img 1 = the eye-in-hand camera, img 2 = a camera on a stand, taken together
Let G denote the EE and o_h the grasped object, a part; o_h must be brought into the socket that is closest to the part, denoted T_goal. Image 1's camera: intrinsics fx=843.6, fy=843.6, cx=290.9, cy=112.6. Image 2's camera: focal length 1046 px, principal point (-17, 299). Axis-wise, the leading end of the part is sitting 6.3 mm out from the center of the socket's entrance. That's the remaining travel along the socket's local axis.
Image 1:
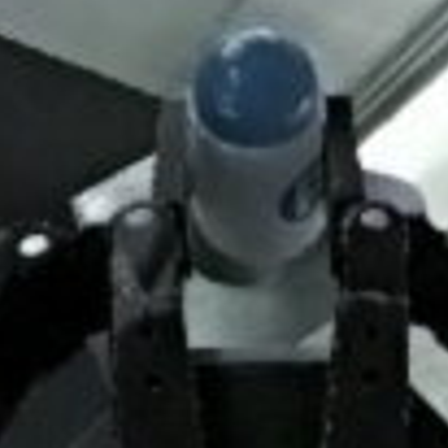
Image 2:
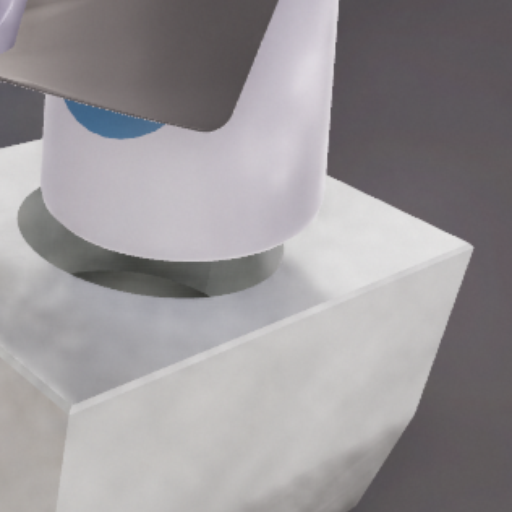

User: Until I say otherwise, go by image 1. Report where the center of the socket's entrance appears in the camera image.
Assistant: (243, 228)
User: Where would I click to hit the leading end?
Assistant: (261, 207)
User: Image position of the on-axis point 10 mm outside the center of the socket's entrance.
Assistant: (242, 205)
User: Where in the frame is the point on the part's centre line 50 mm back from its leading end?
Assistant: (256, 83)
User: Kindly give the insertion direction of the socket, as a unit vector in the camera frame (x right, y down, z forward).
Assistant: [-0.01, 0.69, 0.72]
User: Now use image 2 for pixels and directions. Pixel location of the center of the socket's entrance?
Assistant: (149, 227)
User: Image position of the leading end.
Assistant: (177, 203)
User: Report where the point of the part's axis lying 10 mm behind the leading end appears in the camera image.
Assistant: (182, 129)
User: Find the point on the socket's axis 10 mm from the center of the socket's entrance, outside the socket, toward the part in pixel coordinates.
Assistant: (160, 159)
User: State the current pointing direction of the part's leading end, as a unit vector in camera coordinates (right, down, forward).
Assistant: [0.04, 0.86, 0.51]
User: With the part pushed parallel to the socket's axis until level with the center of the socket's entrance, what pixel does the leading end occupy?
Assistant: (170, 246)
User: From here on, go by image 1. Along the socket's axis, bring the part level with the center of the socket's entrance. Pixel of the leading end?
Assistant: (262, 221)
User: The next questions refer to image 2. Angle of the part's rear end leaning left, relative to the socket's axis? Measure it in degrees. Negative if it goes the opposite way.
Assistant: 6
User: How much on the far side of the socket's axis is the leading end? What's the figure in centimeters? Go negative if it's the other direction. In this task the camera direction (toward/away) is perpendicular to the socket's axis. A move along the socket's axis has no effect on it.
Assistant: -0.44
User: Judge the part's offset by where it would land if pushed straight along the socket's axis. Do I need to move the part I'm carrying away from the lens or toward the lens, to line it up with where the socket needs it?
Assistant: I need to move it away from the lens.
